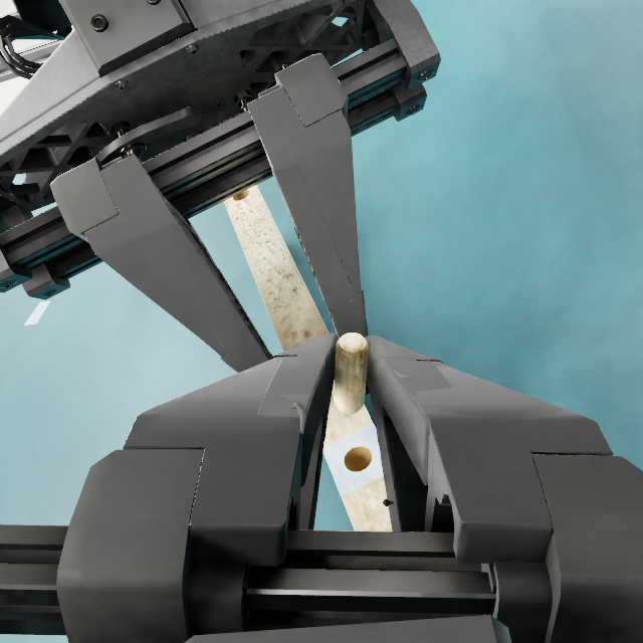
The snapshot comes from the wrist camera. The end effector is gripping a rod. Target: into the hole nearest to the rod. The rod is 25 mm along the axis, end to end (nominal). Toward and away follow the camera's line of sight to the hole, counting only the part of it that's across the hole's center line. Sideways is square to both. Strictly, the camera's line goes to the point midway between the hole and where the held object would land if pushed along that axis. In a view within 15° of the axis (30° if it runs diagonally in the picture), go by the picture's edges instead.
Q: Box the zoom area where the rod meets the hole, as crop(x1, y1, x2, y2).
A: crop(230, 300, 460, 530)
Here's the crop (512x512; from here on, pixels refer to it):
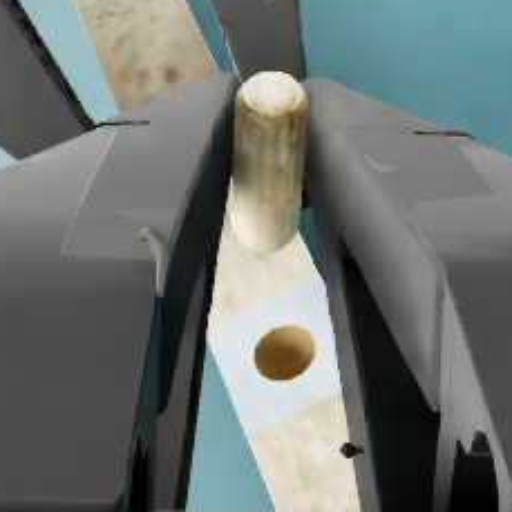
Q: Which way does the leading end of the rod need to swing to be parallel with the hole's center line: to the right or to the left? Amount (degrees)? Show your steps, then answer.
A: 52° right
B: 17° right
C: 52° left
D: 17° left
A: Leading end at (264, 231)
20 mm back along its center line: (271, 122)
If it were straight, that would be at (210, 124)
The difference has a component of 54.5 px to the right
At about 9.08 px/mm, that's 54.5 / 9.08 = 6.0 mm
Its back end leans asin(6.0 / 20) = 17° that way, so its leading end points to the left
=> B
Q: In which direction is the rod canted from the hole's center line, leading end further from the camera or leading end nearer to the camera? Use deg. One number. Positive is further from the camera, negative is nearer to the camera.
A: 9
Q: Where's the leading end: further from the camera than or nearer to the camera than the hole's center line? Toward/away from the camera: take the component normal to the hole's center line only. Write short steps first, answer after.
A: Leading end at (264, 231), hole at (284, 352)
Gap along the axis ≈ 15.0 mm
Pushed straight in, it lands at (300, 301)
Its miss has a component of 37.8 px further from the camera
Scale that way ≈ 6.5 px/mm
Offset = 37.8 / 6.5 = 5.8 mm
=> Further
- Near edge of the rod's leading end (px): (276, 257)
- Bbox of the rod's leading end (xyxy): [231, 204, 297, 258]
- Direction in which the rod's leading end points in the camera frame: [-0.01, 0.69, 0.73]
